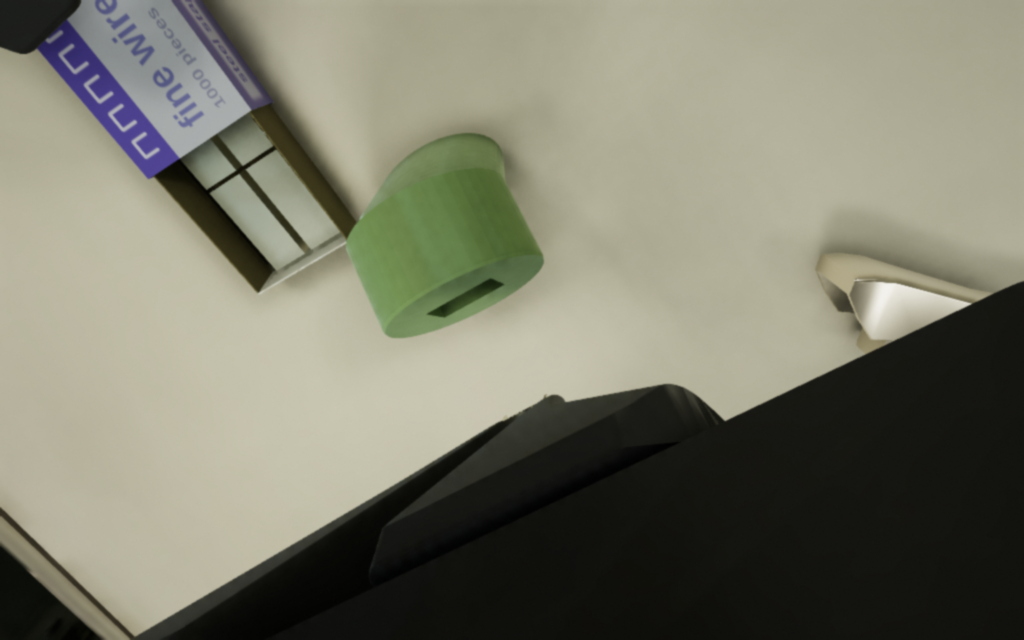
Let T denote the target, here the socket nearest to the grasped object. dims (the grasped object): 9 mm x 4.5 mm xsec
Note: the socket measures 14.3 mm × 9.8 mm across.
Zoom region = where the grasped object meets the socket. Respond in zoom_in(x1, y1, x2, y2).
zoom_in(330, 170, 610, 450)
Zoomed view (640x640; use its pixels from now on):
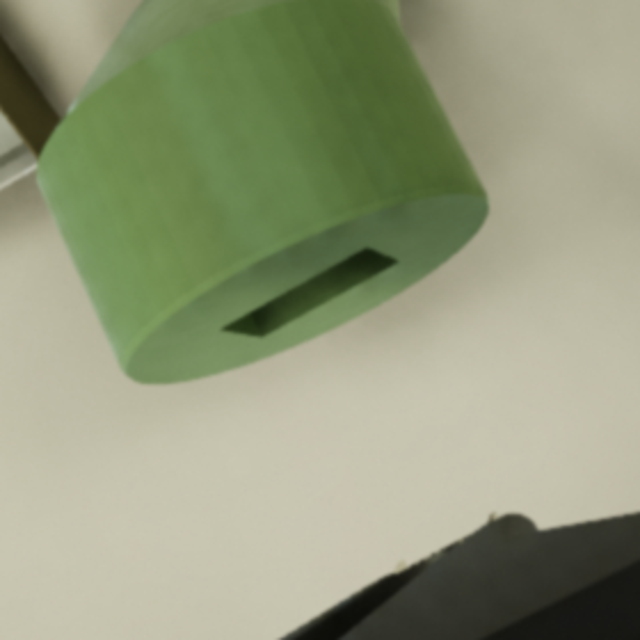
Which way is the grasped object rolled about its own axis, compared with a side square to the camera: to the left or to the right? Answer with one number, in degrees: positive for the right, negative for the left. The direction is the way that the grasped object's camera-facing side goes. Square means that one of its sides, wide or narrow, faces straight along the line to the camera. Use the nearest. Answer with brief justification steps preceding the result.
Across its leading end, its midline runs from [394, 569] to [493, 518]
Square to the camera, that would run from [393, 572] to [493, 515]
So it's rolled about 13° to the left
Answer: -13
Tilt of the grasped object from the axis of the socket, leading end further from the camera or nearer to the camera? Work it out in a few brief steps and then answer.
If it were straight, the grasped object would be seen about 88° from end-on
It's seen about 99° from end-on
Its tail end leans 99 - 88 = 11° further from the camera, so its leading end points nearer to the camera
Answer: nearer
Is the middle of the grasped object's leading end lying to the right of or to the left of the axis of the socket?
right
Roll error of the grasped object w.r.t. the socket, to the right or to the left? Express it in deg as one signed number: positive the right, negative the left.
2
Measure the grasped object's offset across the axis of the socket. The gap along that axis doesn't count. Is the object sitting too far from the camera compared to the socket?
No
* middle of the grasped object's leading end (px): [443, 543]
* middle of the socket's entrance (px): [311, 294]
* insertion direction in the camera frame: [-0.43, -0.88, 0.17]
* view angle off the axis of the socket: 76°
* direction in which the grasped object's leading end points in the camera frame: [-0.48, -0.87, -0.02]
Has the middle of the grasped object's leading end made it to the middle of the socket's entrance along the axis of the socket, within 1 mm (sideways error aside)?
no
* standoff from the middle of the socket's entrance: 23.8 mm
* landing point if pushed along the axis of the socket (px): [316, 279]
